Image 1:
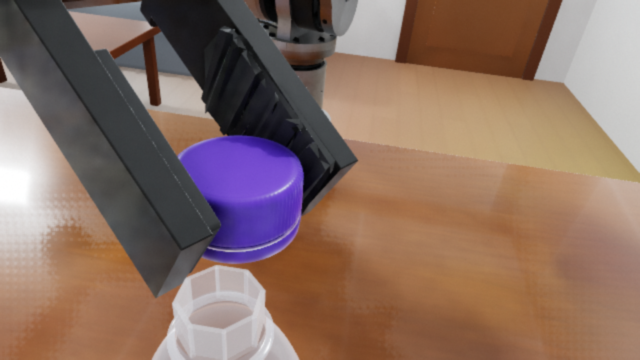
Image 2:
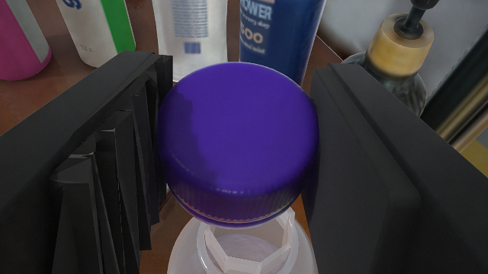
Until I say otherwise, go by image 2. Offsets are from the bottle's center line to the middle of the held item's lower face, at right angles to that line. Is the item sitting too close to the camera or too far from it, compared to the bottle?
Too far
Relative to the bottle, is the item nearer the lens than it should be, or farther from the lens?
Farther
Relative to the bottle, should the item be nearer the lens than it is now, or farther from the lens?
Nearer
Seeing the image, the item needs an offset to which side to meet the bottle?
The right
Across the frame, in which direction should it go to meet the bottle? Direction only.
right
